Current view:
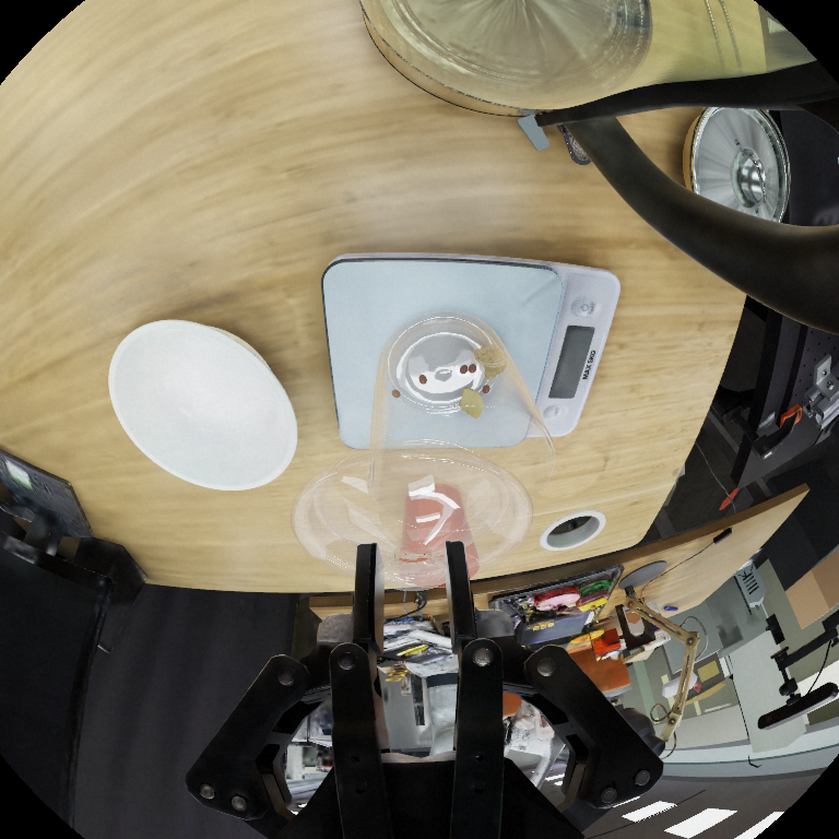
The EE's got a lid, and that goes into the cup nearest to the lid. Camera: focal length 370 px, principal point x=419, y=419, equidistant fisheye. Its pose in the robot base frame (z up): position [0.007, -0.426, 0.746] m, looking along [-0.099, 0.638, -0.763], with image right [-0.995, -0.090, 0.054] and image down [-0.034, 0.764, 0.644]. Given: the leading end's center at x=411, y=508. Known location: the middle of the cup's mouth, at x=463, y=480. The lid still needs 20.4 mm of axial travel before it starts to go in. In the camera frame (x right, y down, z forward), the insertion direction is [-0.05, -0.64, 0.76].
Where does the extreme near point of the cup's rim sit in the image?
x=460, y=407
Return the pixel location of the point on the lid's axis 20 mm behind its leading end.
x=413, y=551
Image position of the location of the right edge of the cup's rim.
x=552, y=467
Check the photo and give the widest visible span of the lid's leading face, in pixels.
197
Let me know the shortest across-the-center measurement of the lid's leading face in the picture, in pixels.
119
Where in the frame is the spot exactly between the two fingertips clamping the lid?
x=413, y=554
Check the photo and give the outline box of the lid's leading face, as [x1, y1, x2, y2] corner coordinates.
[312, 436, 509, 555]
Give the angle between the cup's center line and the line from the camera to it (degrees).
51
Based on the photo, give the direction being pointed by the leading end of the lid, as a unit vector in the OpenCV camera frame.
[-0.04, -0.65, 0.76]
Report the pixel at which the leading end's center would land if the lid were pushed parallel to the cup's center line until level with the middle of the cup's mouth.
x=409, y=471
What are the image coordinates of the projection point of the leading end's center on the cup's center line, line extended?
x=470, y=516
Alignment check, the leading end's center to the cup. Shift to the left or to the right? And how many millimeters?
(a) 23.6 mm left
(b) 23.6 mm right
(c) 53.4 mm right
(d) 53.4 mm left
b
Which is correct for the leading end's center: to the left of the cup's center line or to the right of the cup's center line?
left
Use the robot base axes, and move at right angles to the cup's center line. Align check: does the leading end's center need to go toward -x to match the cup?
yes
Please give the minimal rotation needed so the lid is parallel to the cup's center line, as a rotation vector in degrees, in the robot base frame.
[0, -1, 0]
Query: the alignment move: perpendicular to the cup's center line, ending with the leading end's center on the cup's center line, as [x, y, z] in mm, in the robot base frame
[-25.2, 5.6, 0.0]
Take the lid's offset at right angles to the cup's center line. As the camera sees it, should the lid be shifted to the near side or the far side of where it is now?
the far side
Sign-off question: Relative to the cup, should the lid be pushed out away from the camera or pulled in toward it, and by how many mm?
Out away from the camera, 10.5 mm
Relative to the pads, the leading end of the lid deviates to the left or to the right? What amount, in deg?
0 deg
